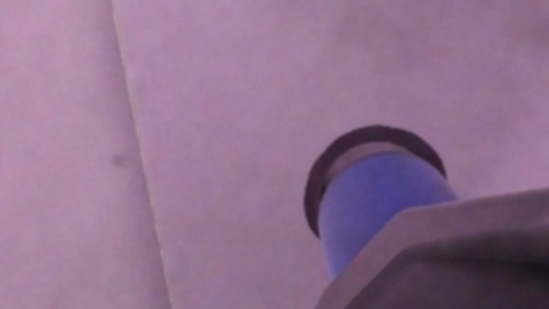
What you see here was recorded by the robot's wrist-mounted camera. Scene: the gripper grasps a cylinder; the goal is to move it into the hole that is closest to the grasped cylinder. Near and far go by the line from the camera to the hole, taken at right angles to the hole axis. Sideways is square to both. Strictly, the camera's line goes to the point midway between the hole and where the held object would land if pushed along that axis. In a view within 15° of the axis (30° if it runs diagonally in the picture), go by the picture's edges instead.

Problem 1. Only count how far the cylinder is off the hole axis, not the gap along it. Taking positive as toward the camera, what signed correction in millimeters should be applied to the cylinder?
-8.3 mm
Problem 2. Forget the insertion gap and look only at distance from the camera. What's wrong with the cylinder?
Too close to the camera.
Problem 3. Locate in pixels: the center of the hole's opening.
(376, 196)
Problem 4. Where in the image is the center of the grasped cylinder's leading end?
(387, 218)
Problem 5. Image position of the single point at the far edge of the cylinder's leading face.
(417, 277)
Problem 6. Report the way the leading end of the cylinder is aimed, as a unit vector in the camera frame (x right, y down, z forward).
[-0.12, -0.12, 0.99]
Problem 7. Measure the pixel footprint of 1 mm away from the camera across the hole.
6.3
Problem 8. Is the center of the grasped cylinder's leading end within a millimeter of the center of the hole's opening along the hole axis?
no
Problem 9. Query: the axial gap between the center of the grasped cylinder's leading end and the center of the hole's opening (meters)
0.0329 m
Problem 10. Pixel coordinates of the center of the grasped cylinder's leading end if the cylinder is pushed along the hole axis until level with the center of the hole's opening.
(352, 150)
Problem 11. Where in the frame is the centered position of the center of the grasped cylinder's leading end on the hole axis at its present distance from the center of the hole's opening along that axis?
(417, 278)
